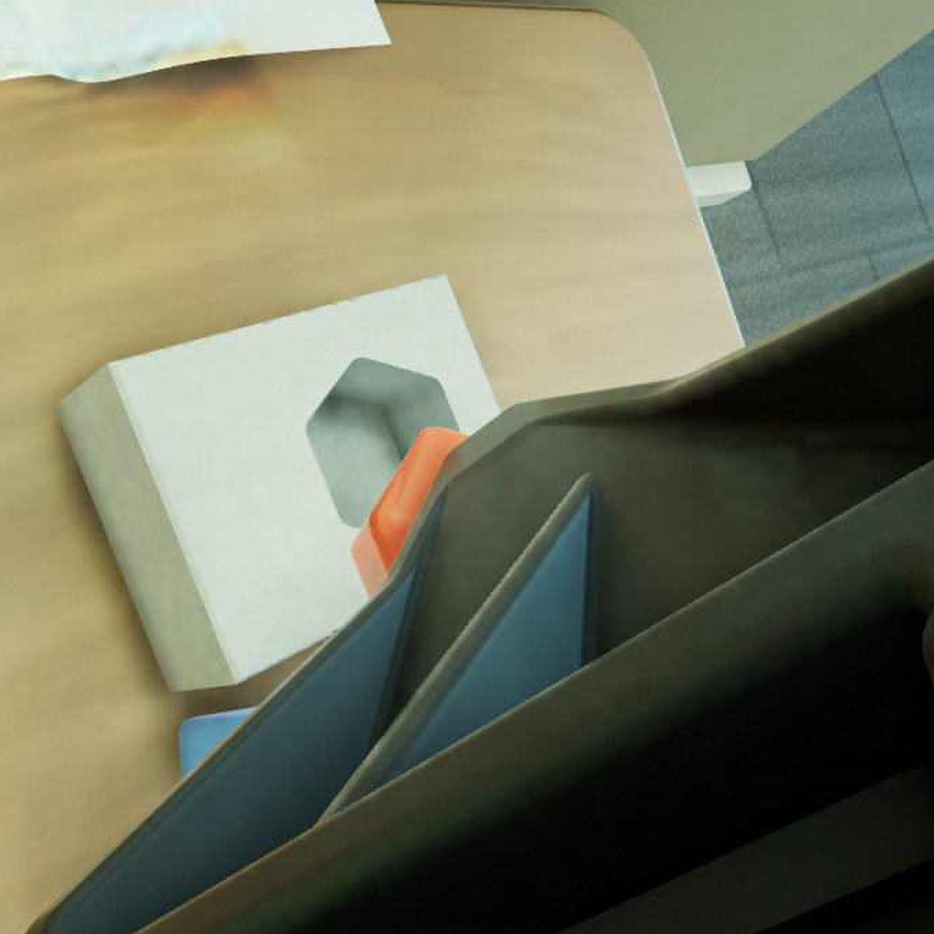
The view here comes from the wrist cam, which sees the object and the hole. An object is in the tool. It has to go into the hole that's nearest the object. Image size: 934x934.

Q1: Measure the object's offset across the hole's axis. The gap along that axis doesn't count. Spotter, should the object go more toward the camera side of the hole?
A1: No

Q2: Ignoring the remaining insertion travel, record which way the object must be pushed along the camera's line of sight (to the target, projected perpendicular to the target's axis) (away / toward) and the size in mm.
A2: Away, 22 mm

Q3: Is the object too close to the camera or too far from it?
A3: Too close

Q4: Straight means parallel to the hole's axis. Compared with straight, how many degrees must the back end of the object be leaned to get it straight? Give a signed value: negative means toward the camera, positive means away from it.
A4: -4°

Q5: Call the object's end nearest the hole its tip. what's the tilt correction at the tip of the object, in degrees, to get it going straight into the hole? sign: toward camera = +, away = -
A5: -4°

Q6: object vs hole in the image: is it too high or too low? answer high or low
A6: low

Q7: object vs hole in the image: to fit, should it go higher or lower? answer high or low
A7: high
